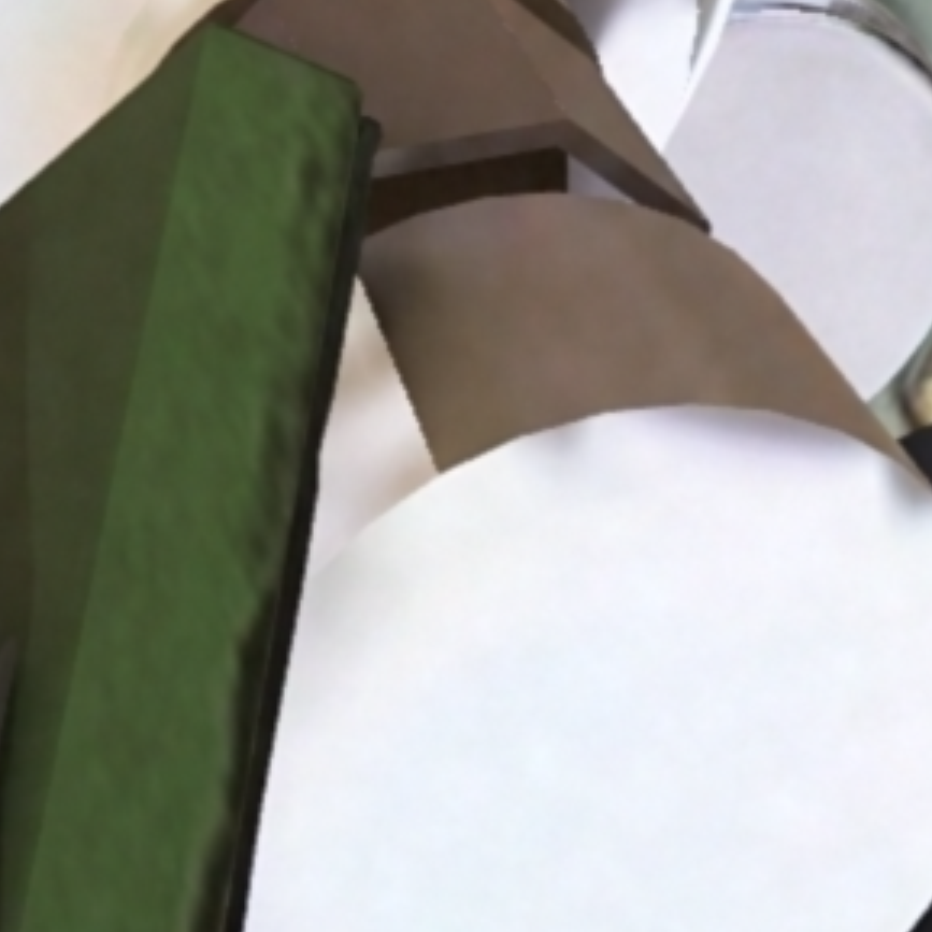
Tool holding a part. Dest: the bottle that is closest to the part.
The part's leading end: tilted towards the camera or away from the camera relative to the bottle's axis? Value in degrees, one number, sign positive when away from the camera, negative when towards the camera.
+8
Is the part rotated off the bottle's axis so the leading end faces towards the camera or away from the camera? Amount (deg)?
Away, 8°
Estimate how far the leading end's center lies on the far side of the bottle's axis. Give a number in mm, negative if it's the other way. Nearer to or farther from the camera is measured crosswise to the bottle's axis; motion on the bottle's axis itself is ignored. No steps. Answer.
+4
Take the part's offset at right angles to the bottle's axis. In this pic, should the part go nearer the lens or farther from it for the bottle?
Nearer
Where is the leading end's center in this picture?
(504, 513)
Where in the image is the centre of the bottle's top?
(460, 364)
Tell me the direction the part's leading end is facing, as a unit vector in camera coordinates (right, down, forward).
[-0.26, -0.32, 0.91]
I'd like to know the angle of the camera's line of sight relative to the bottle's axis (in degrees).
41°
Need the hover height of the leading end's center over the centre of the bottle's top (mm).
6 mm
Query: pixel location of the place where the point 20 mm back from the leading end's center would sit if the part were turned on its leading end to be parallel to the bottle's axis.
(664, 850)
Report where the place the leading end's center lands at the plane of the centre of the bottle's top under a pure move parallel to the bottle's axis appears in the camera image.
(465, 431)
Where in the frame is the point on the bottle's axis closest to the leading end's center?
(499, 443)
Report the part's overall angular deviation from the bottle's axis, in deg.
8°
